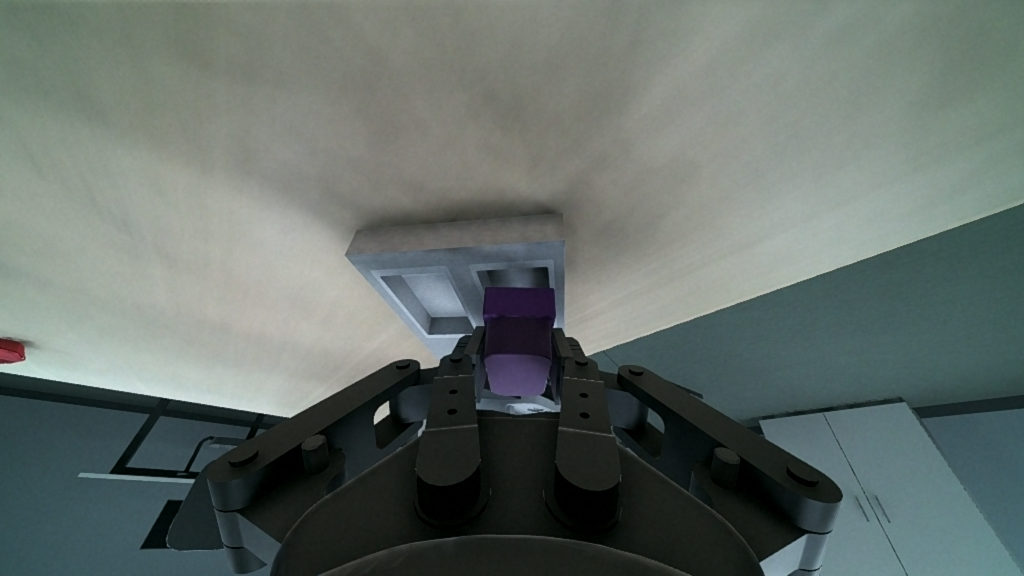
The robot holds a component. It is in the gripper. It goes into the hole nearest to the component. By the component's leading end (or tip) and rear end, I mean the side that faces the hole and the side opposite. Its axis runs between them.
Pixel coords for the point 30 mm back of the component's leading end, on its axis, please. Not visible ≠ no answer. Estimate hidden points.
(517, 374)
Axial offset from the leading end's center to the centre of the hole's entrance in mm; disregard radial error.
8.1 mm
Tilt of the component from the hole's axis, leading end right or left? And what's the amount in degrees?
left, 1 deg
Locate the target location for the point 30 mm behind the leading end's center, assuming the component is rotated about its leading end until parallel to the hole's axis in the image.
(516, 374)
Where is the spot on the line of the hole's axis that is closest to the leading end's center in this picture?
(519, 318)
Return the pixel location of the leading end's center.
(518, 320)
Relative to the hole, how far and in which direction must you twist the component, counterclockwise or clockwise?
Twist it 8° counterclockwise.
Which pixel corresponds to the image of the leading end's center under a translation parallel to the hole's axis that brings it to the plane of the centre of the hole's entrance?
(519, 307)
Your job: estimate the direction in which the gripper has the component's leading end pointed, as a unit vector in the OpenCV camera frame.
[0.03, -0.82, 0.57]
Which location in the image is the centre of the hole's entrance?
(519, 305)
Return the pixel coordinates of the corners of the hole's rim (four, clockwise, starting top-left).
(475, 270), (548, 266), (553, 332), (500, 333)
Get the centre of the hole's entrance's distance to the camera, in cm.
16.6 cm
